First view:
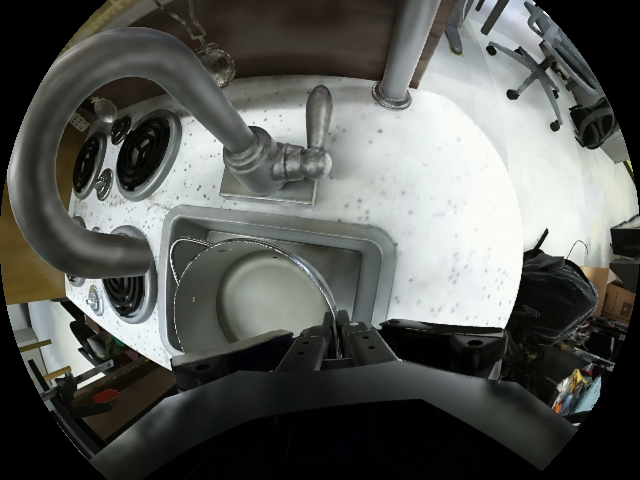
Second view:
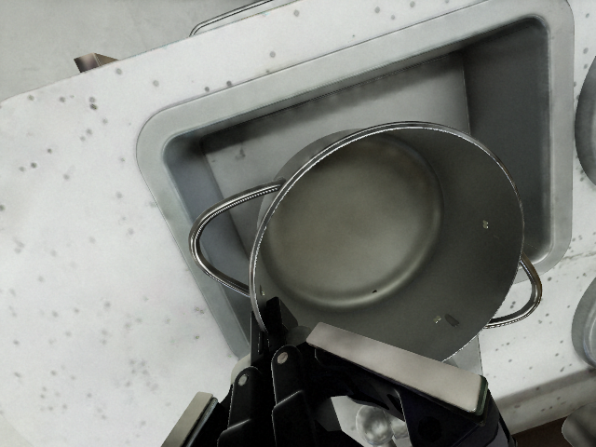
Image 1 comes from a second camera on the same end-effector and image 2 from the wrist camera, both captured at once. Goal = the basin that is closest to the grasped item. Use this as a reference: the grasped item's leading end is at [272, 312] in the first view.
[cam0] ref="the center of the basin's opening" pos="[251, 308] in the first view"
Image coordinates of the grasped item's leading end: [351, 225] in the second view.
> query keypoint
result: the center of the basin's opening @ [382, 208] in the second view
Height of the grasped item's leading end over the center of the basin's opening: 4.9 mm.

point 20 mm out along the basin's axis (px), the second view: [394, 219]
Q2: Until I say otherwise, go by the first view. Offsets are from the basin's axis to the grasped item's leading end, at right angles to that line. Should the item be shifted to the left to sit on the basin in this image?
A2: Yes
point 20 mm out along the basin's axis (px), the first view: [243, 314]
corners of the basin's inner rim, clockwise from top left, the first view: [172, 215], [383, 242], [353, 394], [167, 344]
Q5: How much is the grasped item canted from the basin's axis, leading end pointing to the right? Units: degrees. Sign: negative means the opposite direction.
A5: 3
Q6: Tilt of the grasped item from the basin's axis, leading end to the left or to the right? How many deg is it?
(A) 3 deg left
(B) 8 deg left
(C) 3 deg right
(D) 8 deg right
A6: C
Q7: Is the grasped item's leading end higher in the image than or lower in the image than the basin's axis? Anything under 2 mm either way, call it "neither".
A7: neither
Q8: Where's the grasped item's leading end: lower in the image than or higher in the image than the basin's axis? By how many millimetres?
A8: lower, 0.8 mm
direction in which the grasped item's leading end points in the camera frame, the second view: [-0.17, -0.34, 0.93]
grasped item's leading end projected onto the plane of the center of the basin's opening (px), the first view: [274, 310]
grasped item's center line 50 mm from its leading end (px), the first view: [250, 330]
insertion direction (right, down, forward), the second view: [-0.12, -0.35, 0.93]
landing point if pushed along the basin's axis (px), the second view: [349, 223]
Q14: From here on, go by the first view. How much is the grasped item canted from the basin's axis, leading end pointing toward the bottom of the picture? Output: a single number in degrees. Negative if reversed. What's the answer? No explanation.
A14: 1
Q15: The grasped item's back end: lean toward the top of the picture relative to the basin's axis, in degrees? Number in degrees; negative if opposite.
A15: 1
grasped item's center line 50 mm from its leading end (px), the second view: [384, 261]
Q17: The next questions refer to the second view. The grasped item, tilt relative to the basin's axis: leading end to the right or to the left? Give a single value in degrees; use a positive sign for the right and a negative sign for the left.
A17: -3
